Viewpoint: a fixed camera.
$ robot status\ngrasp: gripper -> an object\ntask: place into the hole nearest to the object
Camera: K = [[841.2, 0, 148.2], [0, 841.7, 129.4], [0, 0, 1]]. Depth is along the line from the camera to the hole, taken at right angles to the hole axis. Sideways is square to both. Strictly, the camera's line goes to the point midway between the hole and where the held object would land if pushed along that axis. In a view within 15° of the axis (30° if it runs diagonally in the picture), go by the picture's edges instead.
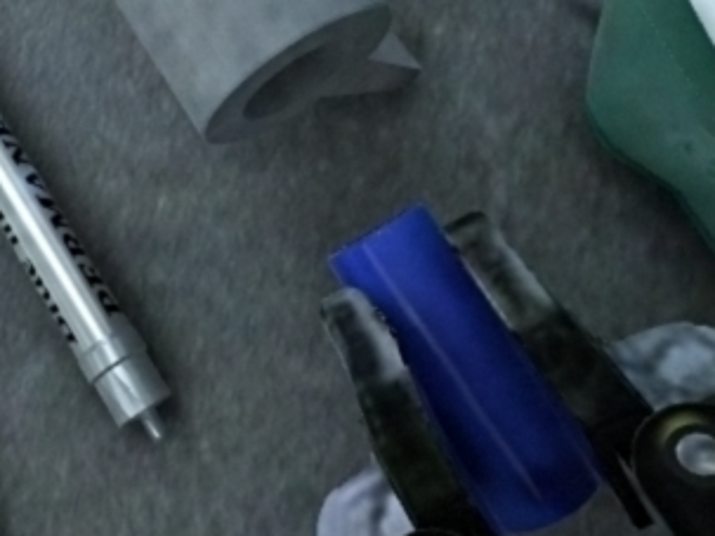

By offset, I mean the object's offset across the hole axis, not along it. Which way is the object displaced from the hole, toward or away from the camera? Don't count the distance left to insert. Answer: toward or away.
toward
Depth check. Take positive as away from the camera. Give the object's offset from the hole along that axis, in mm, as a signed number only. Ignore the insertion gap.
-6
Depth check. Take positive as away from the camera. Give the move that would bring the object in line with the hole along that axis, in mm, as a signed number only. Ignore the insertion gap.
+6
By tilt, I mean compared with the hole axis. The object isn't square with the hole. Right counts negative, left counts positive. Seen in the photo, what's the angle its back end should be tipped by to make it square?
-2.0°
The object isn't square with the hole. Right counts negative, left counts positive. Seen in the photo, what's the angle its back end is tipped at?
2.0°
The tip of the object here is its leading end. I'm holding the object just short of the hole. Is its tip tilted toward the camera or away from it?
Toward the camera.
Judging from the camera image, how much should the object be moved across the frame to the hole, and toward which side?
4 mm toward the right
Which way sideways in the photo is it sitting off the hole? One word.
left
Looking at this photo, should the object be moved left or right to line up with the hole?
It should be moved right.
